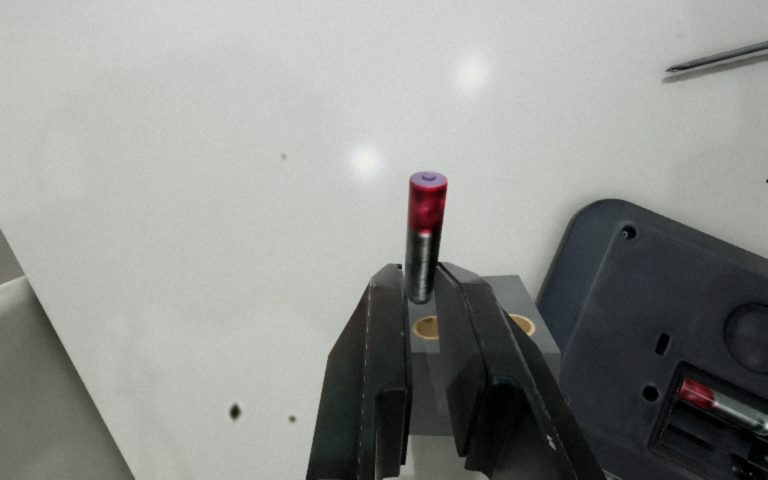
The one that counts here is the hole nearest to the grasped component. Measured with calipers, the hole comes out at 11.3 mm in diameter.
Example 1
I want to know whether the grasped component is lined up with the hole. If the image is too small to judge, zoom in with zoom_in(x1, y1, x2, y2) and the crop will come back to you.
zoom_in(290, 180, 510, 400)
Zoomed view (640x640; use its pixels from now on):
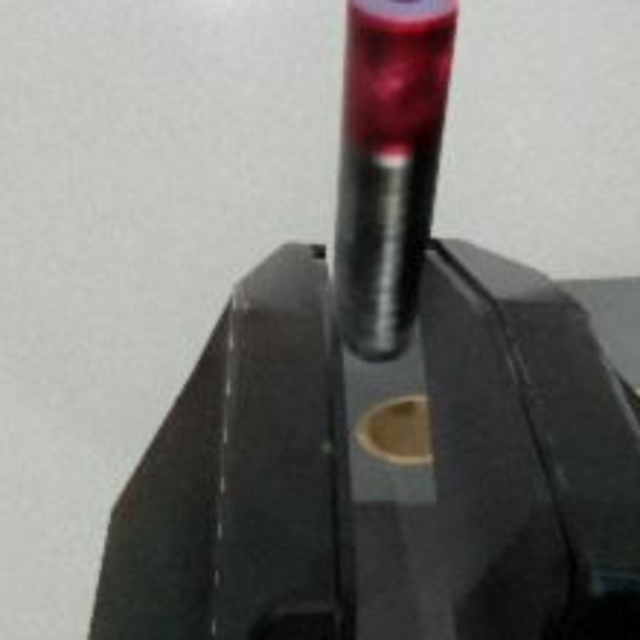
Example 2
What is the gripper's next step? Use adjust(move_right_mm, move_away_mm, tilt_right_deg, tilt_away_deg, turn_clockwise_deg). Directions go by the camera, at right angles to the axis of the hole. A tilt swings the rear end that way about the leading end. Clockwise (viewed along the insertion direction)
adjust(3.7, 0.1, -8, 16, 0)
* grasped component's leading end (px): (373, 334)
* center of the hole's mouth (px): (413, 428)
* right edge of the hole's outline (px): (460, 425)
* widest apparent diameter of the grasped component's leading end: 88 px
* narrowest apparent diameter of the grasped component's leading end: 62 px
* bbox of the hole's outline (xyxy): [366, 401, 460, 456]
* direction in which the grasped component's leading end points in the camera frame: [0.00, 0.81, 0.58]
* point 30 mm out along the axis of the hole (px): (394, 199)
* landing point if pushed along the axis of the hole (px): (382, 430)
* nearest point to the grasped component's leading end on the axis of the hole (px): (405, 332)
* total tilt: 17 degrees
